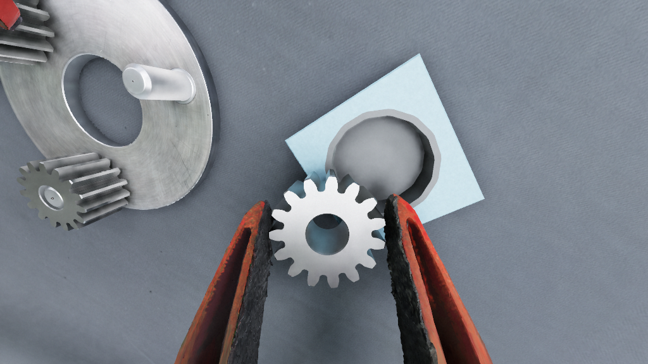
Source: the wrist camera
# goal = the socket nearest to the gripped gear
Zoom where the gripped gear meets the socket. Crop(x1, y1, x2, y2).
crop(230, 50, 540, 360)
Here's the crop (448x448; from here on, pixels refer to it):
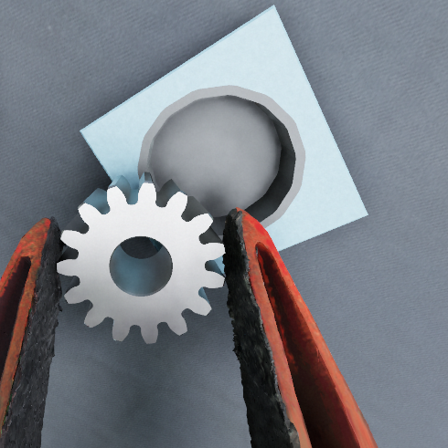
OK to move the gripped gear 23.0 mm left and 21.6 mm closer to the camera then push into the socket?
Not yet. That move goes the wrong way. Swing the gripped gear's rear end 7.1 degrees left and 11.2 degrees farther from the camera, pivoting on its leading end. Move the gripped gear 23.0 mm right and 21.6 mm closer to the camera. Then guide it straight in.
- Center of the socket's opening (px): (217, 170)
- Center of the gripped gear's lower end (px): (141, 236)
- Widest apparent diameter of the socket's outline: 150 px
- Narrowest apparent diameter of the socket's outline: 138 px
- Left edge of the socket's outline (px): (145, 167)
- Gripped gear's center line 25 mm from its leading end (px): (140, 266)
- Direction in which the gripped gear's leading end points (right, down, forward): [0.02, -0.15, 0.99]
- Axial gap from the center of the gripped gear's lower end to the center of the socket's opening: 6.3 mm
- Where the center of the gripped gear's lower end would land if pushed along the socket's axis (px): (143, 227)
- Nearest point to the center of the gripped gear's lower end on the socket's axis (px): (220, 176)
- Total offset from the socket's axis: 31.6 mm
